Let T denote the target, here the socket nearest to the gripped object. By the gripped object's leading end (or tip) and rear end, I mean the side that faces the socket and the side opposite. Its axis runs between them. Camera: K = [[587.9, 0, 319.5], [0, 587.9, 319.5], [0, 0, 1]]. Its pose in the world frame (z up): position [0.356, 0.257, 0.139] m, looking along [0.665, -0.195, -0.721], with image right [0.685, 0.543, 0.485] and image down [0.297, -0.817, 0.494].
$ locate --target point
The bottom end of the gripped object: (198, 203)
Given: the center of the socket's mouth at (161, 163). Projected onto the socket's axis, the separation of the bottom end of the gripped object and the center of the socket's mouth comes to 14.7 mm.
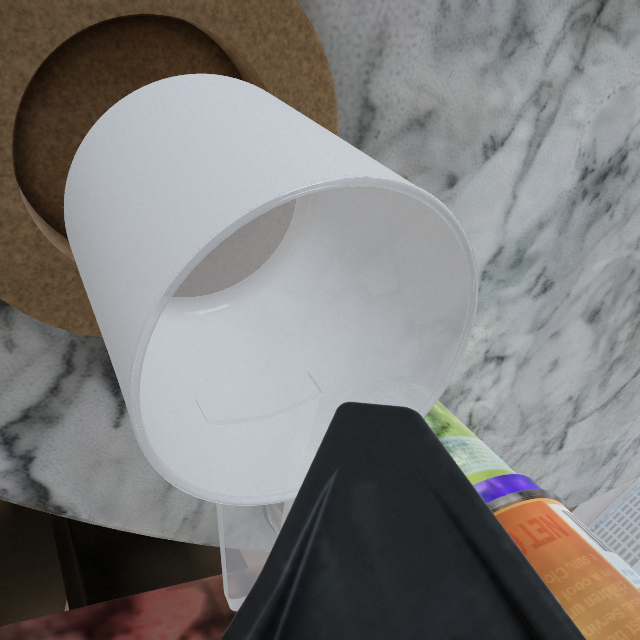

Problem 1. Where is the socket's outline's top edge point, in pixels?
(138, 13)
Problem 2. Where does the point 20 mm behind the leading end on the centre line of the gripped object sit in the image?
(239, 256)
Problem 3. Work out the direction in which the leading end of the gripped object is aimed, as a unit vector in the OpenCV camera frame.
[-0.45, -0.54, 0.71]
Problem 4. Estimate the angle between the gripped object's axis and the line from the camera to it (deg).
29
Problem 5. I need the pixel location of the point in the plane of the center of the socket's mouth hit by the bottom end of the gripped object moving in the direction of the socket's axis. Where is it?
(173, 177)
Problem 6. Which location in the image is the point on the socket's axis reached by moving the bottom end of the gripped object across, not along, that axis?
(186, 189)
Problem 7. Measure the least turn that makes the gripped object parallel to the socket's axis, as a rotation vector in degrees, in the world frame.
[-3, 0, 0]
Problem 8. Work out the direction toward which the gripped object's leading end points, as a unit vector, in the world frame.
[0.00, 0.06, -1.00]
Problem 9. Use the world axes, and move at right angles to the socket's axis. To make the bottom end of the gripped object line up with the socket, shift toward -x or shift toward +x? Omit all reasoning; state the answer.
-x
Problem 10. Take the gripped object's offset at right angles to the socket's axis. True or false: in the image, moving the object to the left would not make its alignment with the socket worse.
True
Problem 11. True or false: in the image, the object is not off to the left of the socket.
True
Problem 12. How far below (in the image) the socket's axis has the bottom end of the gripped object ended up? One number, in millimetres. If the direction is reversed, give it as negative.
3.1
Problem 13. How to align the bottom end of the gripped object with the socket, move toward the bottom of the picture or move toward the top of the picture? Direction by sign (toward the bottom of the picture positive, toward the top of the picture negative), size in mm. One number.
-3.1
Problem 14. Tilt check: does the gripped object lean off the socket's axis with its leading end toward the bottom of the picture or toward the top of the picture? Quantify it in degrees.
2° up
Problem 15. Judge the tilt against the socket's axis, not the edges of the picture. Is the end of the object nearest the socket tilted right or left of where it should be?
right
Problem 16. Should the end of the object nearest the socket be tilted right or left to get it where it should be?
left
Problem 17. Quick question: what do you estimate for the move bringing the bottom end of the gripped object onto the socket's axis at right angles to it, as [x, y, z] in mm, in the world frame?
[-3.3, 1.3, 0.0]
